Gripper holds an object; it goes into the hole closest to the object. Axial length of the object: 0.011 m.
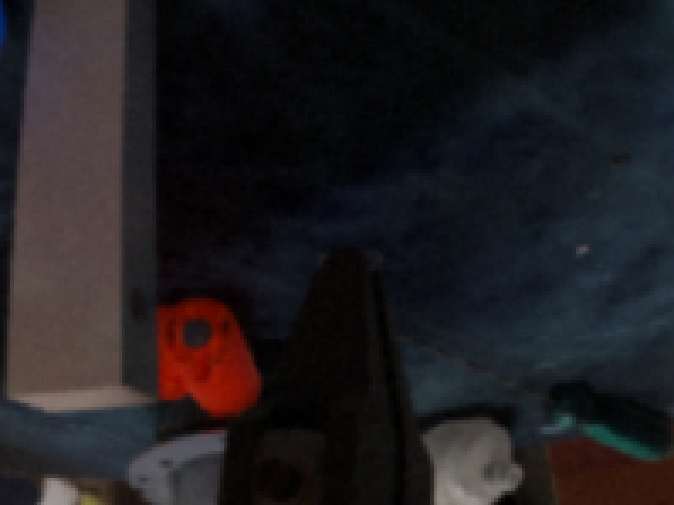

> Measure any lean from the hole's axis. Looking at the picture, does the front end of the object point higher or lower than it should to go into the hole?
lower
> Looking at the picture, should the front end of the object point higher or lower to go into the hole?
higher
